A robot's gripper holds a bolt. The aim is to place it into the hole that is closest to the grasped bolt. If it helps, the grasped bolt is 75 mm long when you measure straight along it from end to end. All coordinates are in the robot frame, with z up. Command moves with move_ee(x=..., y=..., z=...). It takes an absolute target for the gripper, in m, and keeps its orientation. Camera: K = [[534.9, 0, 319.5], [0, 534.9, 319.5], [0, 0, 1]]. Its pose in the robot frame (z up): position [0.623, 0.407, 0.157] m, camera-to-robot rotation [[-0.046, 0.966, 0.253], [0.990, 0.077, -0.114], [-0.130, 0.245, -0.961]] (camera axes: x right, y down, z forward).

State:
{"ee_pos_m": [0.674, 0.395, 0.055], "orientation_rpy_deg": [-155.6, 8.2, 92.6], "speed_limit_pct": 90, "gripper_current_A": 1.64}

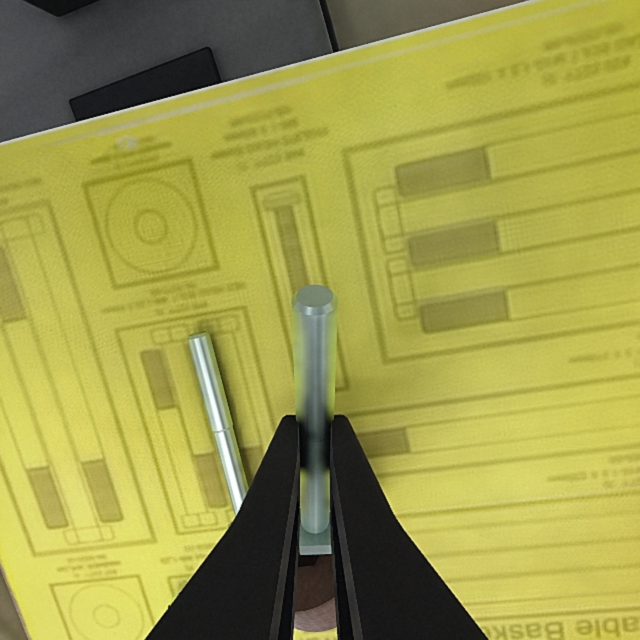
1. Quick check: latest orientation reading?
[-155.6, 8.2, 92.6]
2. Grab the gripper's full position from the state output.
[0.674, 0.395, 0.055]
